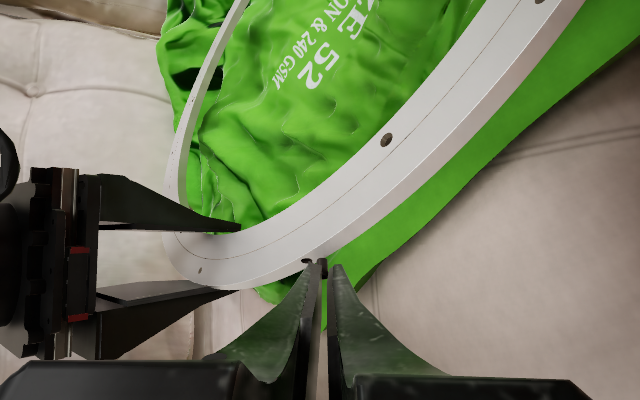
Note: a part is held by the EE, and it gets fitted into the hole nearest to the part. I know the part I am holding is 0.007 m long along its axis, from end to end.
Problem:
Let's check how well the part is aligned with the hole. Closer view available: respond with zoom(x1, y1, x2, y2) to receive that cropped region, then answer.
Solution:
zoom(270, 210, 370, 310)
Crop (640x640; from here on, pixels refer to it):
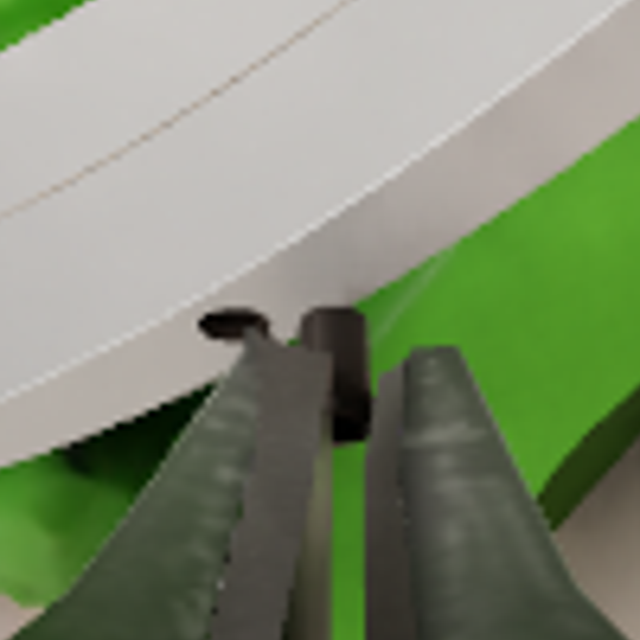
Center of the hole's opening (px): (235,325)
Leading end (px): (332,324)
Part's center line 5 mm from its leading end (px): (335,397)
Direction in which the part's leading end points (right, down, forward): [-0.02, -0.75, 0.67]
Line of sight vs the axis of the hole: 62°
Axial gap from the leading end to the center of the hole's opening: 1.8 mm
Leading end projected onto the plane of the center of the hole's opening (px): (332,297)
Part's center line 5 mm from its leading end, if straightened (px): (333,402)

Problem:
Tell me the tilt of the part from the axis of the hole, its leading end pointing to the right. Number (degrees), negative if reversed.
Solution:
-1

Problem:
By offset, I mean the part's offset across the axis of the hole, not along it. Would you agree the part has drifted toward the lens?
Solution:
Yes

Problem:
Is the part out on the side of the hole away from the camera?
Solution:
No

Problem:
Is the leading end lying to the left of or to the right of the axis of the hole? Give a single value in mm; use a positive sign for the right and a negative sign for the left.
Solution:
5.8

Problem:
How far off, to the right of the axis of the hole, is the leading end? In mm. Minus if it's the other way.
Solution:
5.8
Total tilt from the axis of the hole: 6°
